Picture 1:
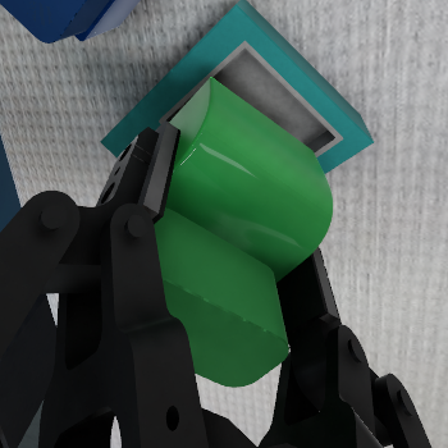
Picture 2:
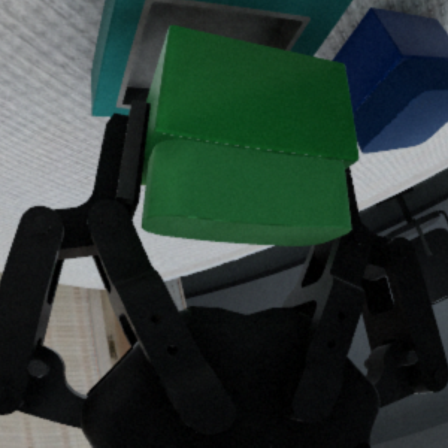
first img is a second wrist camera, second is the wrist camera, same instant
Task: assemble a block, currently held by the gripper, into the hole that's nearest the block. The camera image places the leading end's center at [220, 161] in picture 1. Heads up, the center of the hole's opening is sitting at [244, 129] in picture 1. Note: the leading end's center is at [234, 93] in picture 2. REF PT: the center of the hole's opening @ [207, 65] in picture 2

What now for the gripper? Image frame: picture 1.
Swing the block's rear end 15° left, pivoting on its leading end. Roll it 4° clockwise, as seen from its rear end. Move the block 0.0078 m right and 0.0066 m toward the camera. Then slide it straight in.
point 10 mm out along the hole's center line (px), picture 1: [242, 140]
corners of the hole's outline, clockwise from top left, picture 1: [164, 121], [244, 46], [336, 138], [245, 200]
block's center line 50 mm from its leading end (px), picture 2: [231, 220]
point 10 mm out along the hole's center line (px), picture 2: [212, 84]
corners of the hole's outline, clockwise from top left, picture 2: [152, 0], [303, 21], [245, 109], [121, 104]
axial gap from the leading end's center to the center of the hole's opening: 0.0220 m
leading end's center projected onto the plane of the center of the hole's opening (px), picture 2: [222, 51]
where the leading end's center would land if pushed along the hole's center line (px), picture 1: [228, 135]

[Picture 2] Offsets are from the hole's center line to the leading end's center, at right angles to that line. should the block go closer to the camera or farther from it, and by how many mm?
farther from the camera, 6.9 mm

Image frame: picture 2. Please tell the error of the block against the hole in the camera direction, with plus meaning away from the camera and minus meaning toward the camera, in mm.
-6.9 mm
